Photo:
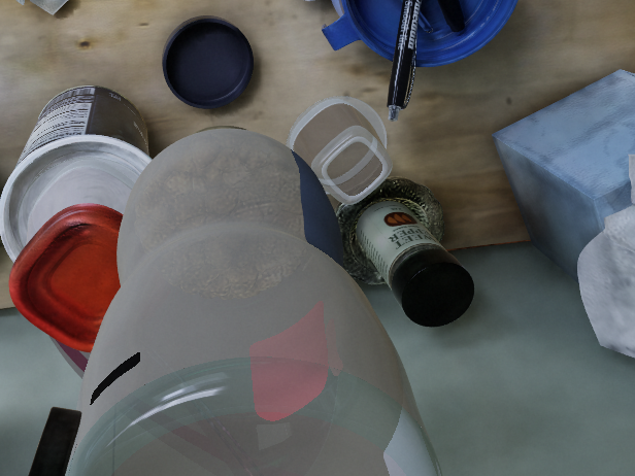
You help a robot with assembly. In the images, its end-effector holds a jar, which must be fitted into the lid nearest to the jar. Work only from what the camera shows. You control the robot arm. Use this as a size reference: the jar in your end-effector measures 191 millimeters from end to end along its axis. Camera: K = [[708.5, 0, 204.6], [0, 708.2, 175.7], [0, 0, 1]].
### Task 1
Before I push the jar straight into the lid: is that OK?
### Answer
No. Swing the jar's tail end 5.1° to the right, pivoting on its leading end. Shift the jar 13 mm to the right and 14 mm toward the top of the picture. Then guide it straight in.
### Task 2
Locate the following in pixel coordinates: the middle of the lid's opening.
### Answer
[208, 64]
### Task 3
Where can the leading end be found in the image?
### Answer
[222, 185]
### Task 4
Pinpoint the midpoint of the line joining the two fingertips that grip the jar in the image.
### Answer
[243, 445]
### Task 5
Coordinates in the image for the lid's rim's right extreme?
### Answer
[250, 63]
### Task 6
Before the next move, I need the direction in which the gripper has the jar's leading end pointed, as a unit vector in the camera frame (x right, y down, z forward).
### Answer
[-0.01, -0.38, 0.93]
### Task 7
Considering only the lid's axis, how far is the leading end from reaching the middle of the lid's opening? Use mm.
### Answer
Can't tell exactly when looking along the axis: about 151 to 203 mm. A side view would help.
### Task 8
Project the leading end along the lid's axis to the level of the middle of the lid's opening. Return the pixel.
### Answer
[190, 84]
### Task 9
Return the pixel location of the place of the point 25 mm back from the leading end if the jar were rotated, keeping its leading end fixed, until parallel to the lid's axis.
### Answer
[230, 206]
